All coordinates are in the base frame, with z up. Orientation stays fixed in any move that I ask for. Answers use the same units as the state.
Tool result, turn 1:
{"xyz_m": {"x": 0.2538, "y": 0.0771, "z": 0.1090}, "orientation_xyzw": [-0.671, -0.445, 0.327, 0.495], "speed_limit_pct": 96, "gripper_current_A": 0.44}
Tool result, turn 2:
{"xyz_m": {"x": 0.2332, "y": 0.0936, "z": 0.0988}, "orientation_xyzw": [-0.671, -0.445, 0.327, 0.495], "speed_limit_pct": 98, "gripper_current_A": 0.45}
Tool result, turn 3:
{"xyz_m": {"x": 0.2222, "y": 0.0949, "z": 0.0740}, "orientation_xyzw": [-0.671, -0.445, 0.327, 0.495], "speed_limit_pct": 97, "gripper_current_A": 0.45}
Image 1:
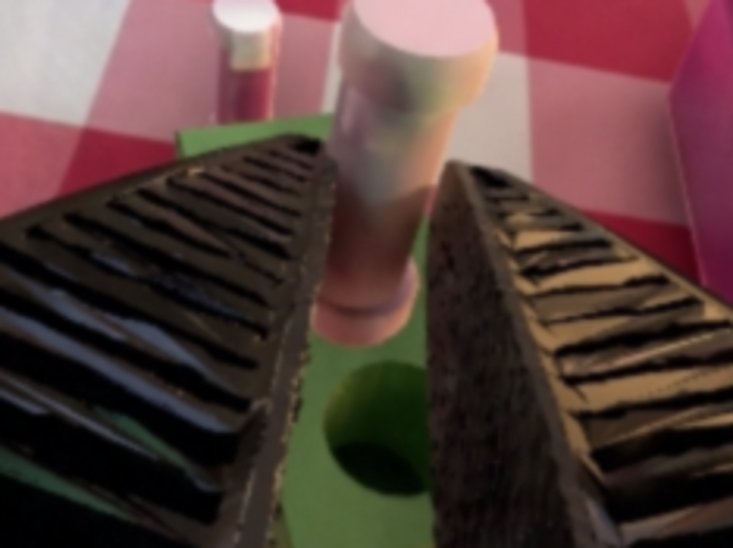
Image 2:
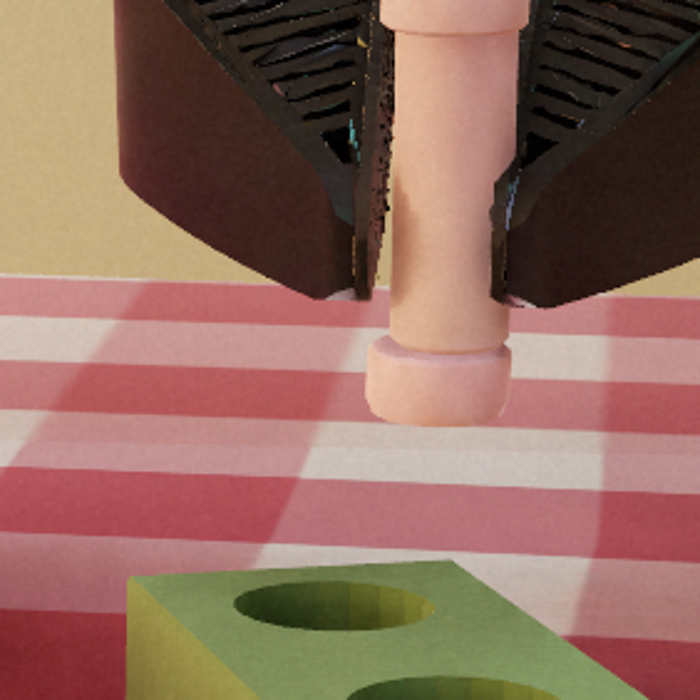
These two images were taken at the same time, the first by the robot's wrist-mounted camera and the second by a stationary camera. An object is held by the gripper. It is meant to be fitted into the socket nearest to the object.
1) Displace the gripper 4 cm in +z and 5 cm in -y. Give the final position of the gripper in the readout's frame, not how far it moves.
{"x": 0.2222, "y": 0.0449, "z": 0.1140}
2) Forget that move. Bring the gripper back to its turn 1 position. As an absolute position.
{"x": 0.2538, "y": 0.0771, "z": 0.1090}
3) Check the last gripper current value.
0.45 A
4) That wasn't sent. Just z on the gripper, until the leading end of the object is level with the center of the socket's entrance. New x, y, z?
{"x": 0.2222, "y": 0.0949, "z": 0.0550}
